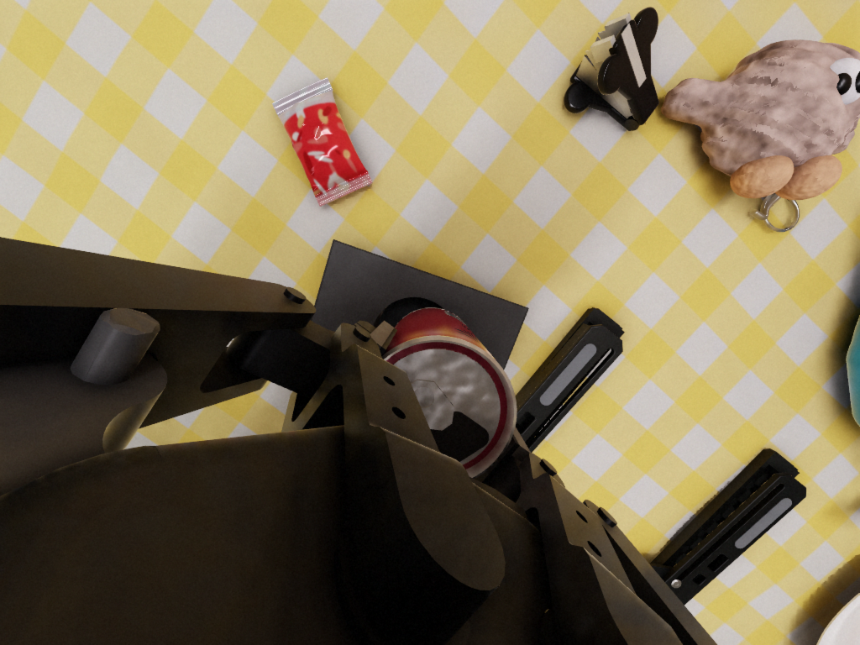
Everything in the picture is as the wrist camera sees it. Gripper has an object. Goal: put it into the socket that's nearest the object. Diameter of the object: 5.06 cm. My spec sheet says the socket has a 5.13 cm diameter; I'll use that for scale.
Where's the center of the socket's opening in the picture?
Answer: [414, 340]
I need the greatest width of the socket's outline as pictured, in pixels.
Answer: 86
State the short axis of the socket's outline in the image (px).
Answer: 84
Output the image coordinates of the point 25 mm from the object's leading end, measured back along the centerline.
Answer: [431, 361]
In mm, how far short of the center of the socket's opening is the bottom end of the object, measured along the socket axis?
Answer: Hard to tell when looking along the axis: roughly 0 to 16 mm. A side view would help.
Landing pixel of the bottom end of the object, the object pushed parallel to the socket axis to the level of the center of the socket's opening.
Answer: [430, 348]
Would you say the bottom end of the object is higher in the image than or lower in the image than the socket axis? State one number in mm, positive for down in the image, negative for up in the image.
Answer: 5.3
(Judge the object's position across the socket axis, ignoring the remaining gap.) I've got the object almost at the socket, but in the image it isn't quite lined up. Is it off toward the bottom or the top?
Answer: bottom
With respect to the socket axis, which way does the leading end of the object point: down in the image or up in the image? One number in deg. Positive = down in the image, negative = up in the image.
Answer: 0.7
